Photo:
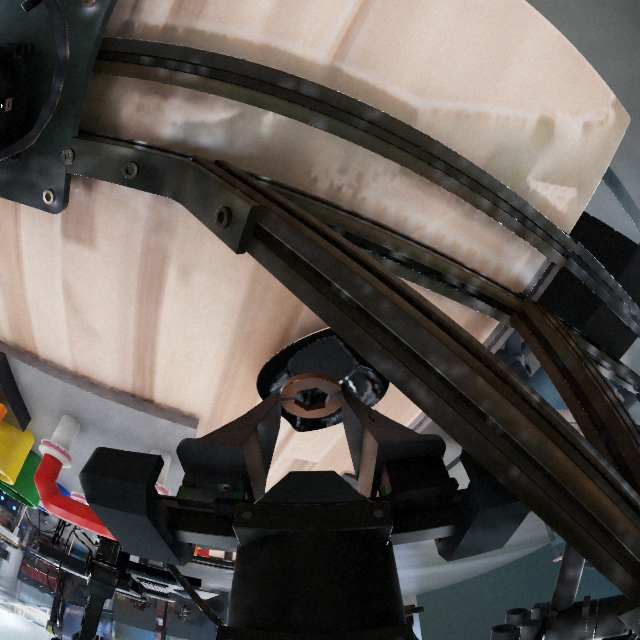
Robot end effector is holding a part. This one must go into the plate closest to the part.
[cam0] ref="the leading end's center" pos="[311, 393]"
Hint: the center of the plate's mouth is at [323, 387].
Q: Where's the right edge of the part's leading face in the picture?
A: [342, 392]
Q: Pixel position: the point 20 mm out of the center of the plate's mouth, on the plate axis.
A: [324, 410]
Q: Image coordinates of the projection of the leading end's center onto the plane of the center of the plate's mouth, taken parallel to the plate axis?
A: [311, 367]
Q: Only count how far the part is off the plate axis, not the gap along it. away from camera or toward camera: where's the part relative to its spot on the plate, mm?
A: toward camera, 19 mm
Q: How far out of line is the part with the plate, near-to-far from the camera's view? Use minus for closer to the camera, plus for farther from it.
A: -19 mm
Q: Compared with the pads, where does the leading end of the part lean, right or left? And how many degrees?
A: Can't tell exactly from this view: somewhere between 16.0° left and 13.0° right. A closer look or another angle would help.
